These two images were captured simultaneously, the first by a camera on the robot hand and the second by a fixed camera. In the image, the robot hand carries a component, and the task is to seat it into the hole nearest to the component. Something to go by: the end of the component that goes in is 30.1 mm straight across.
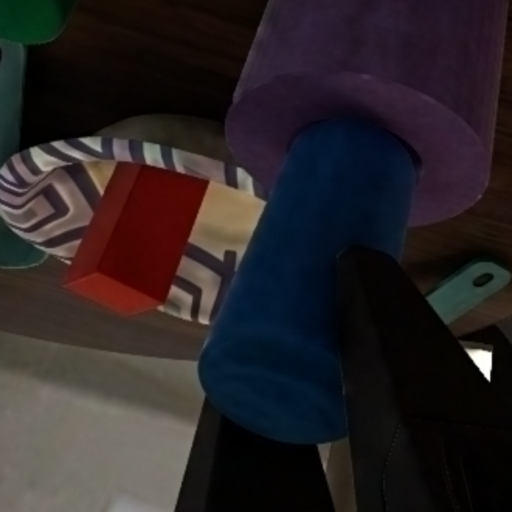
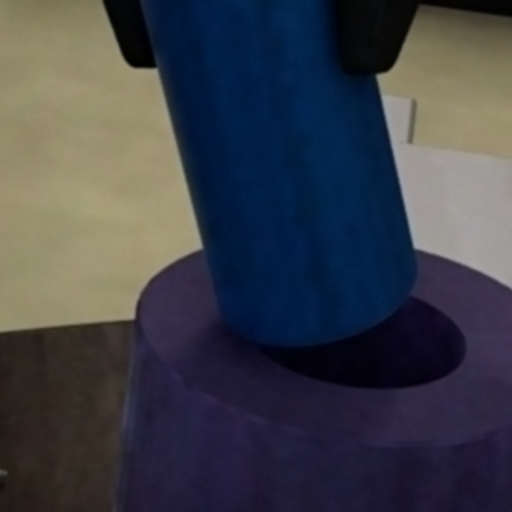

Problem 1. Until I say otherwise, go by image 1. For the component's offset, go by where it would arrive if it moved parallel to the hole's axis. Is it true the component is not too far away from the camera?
Yes
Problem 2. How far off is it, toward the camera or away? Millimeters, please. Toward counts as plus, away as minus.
+6.1 mm
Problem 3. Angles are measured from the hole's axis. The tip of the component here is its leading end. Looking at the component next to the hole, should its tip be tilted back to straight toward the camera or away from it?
Its tip should be tilted back toward the camera.
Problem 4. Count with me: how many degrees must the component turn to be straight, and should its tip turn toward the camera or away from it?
20 degrees, toward the camera.
